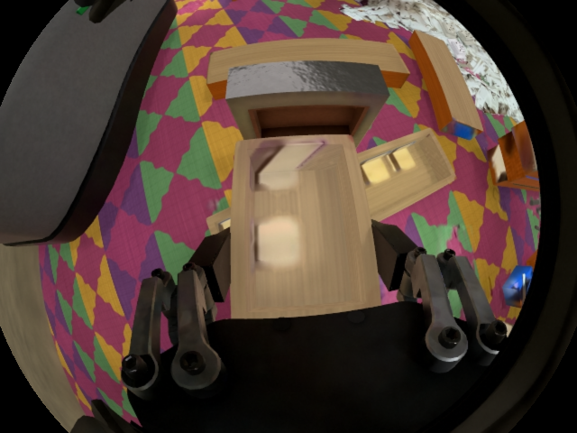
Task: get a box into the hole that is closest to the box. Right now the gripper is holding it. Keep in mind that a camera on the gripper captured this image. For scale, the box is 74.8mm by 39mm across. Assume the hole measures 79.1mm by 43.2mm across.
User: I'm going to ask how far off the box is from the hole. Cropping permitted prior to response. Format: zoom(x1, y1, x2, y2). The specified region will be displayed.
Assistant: zoom(90, 40, 440, 390)
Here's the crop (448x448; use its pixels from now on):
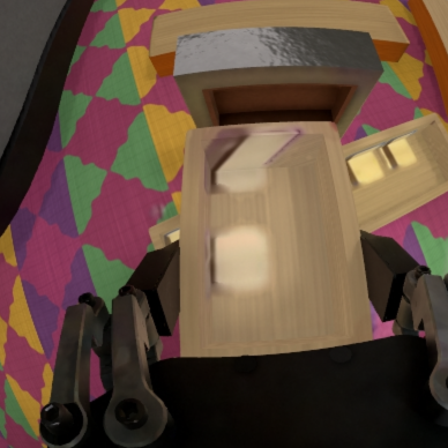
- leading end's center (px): x=261, y=145
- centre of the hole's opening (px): x=279, y=106
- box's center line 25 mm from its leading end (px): x=265, y=185
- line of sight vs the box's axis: 54.4°
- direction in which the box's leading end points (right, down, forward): [-0.05, -0.95, 0.32]
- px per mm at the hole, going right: 1.7
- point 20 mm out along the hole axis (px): x=283, y=135
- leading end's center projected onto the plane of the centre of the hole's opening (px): x=258, y=103
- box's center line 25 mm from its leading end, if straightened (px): x=265, y=188

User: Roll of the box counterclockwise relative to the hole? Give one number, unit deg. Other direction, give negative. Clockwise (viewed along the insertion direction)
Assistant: +0.2

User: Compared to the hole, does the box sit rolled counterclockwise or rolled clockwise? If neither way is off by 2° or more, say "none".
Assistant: none

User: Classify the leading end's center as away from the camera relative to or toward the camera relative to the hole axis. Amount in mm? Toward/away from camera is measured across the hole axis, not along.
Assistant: toward, 5.7 mm

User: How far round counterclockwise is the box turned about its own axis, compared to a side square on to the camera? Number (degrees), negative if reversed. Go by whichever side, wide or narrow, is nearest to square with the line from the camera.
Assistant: -2.3

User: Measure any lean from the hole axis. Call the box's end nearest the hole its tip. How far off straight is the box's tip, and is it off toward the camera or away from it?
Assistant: 11.2°, away from the camera

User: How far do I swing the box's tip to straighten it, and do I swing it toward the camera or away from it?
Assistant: 11.2°, toward the camera
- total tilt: 11.2°
